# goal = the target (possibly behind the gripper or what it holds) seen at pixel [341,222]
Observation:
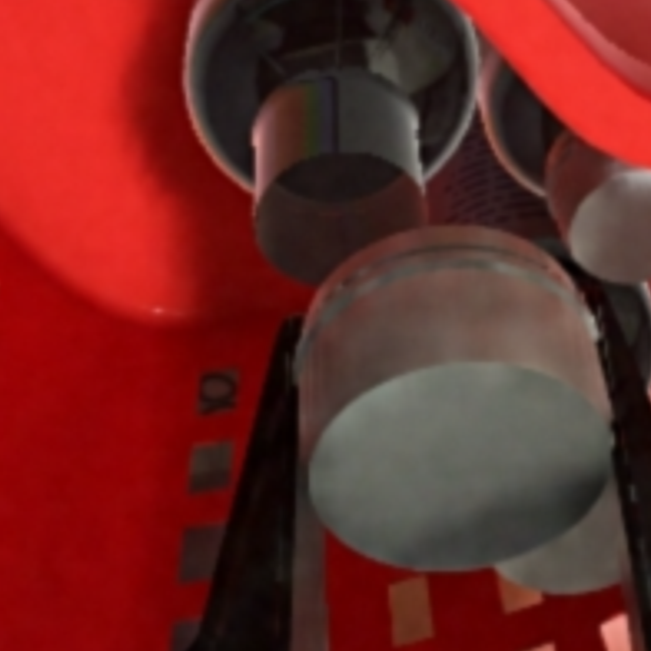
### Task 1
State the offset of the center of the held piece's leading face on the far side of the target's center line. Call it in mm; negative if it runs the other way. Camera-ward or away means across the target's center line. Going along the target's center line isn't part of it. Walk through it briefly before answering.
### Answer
Leading end at (443, 330), target at (341, 222)
Gap along the axis ≈ 23.5 mm
Pushed straight on, it lands at (421, 179)
Its miss has a component of 35.1 px towards the camera
Scale that way ≈ 6.74 px/mm
Offset = 35.1 / 6.74 = 5.2 mm
Answer: -5.2
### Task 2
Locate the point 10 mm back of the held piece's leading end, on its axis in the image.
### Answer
(453, 413)
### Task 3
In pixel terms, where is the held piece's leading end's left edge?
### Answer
(303, 345)
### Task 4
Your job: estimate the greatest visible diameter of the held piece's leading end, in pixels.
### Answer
281
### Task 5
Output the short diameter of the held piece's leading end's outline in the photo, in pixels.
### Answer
205
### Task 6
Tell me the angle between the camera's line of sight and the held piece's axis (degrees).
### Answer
46
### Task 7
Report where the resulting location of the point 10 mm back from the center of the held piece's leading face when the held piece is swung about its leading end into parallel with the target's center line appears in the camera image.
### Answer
(455, 413)
